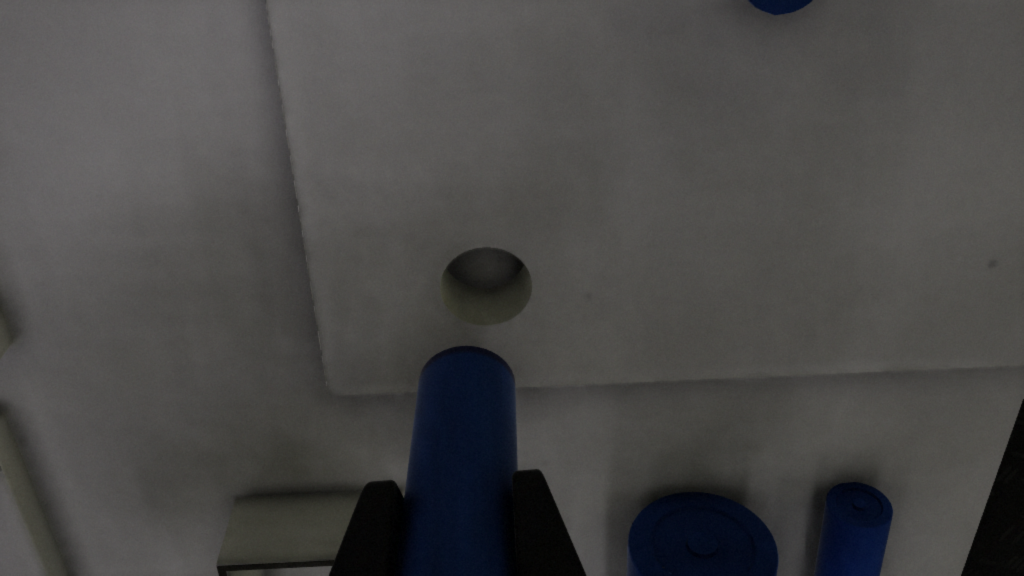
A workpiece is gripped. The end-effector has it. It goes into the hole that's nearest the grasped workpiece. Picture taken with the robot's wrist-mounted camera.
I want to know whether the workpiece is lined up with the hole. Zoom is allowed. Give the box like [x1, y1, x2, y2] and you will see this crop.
[170, 136, 610, 576]
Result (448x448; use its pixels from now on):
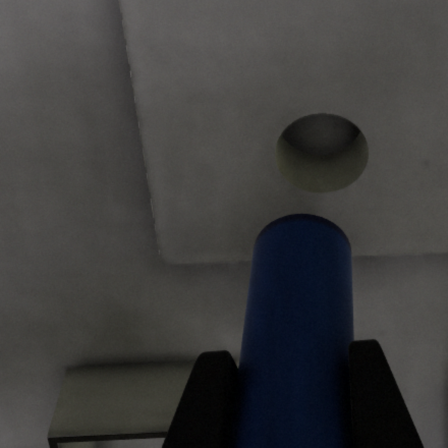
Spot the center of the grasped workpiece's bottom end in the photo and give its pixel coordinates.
(302, 252)
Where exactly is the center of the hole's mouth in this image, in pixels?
(321, 154)
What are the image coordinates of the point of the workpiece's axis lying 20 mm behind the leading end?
(298, 336)
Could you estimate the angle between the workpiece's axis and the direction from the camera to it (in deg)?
37
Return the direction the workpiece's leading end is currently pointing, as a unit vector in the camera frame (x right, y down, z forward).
[-0.01, -0.52, 0.86]
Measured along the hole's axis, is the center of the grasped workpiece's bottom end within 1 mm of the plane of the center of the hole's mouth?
no
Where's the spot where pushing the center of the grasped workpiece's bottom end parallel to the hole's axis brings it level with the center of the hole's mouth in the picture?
(301, 176)
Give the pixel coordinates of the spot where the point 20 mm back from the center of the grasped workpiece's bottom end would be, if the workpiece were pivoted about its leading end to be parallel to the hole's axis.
(303, 337)
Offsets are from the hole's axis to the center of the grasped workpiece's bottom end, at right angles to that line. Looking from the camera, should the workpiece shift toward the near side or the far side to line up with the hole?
Near side
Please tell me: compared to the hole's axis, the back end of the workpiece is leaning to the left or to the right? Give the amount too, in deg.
2 degrees left
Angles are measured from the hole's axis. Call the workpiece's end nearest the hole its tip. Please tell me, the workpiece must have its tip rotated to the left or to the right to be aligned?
To the left.
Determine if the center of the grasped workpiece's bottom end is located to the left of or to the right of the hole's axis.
left
